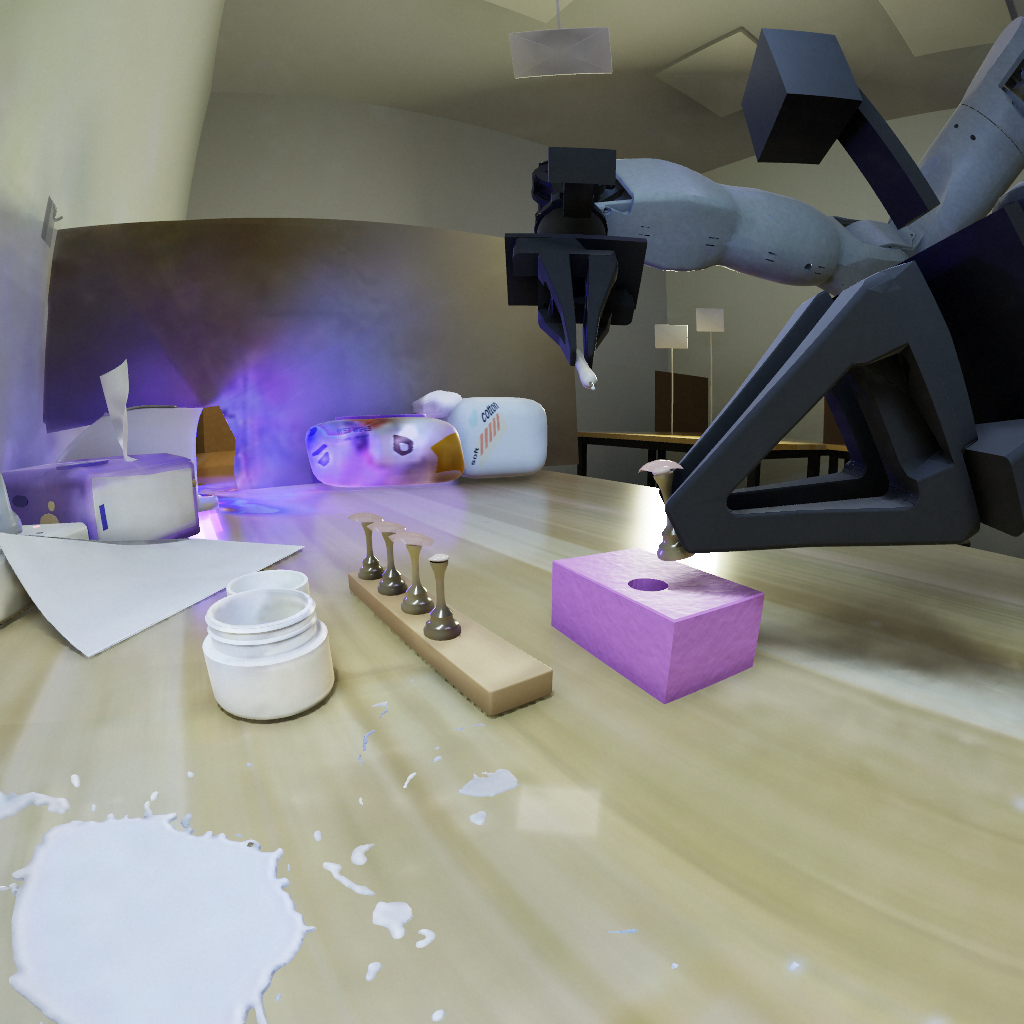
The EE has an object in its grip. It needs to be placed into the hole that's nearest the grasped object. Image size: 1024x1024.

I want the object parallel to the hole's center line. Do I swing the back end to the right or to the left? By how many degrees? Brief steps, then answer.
Leading end at (677, 554)
20 mm back along its center line: (665, 483)
If it were straight, that would be at (681, 481)
The difference has a component of 16.8 px to the left
At about 3.72 px/mm, that's 16.8 / 3.72 = 4.5 mm
Its back end leans asin(4.5 / 20) = 13° that way, so its leading end points to the right
Answer: Right, 13°

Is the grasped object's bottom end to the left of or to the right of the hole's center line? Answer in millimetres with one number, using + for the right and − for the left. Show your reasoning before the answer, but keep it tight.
Leading end at (677, 554), hole at (648, 584)
Gap along the axis ≈ 10.5 mm
Pushed straight in, it lands at (674, 590)
Its miss has a component of 27.0 px to the right
Scale that way ≈ 3.49 px/mm
Offset = 27.0 / 3.49 = 7.7 mm
Answer: 7.7

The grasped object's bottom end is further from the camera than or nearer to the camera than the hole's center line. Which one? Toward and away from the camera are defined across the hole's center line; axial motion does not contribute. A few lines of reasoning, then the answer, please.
Leading end at (677, 554), hole at (648, 584)
Gap along the axis ≈ 10.5 mm
Pushed straight in, it lands at (674, 590)
Its miss has a component of 4.5 px nearer to the camera
Scale that way ≈ 1.14 px/mm
Offset = 4.5 / 1.14 = 3.9 mm
Answer: Nearer

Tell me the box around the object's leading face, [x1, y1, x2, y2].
[657, 547, 697, 561]

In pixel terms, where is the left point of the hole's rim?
(627, 583)

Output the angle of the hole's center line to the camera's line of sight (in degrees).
71°

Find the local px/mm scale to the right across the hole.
3.4

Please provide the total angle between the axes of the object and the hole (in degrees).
13°
